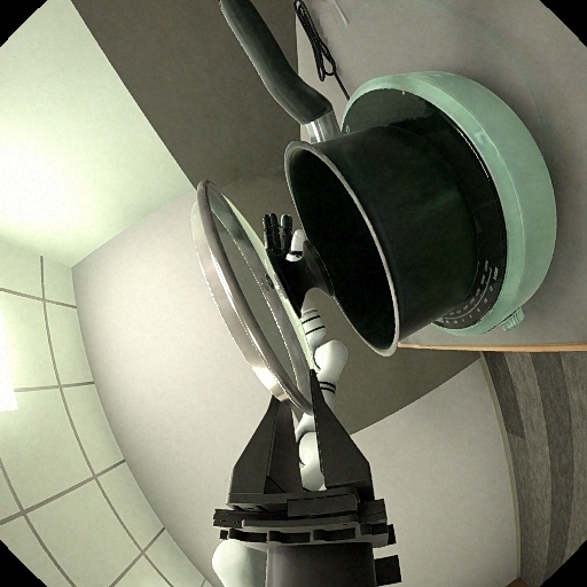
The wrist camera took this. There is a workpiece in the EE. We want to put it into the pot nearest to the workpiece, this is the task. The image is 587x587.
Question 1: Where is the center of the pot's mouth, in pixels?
(334, 253)
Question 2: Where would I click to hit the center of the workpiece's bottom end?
(323, 266)
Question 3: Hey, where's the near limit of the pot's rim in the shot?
(371, 234)
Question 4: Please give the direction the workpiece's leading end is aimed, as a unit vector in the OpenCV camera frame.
[0.90, -0.43, -0.02]
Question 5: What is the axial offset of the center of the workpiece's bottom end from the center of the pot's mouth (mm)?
15.3 mm
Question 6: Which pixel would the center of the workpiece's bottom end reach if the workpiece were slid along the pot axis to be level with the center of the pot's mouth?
(340, 258)
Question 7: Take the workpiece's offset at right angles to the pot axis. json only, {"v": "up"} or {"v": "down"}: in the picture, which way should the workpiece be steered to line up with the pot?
{"v": "up"}
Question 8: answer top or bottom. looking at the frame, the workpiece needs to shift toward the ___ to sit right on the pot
top
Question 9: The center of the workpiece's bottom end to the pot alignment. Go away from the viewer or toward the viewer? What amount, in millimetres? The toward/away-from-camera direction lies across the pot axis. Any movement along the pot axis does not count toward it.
Unclear from this view: somewhere between 8.0 mm away and 25.0 mm away. I'd look again from closer, or from another side.
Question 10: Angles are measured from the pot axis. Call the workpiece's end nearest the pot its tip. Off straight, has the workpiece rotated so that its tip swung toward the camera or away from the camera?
Toward the camera
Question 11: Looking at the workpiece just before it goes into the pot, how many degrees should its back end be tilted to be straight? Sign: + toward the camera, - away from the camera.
+3°
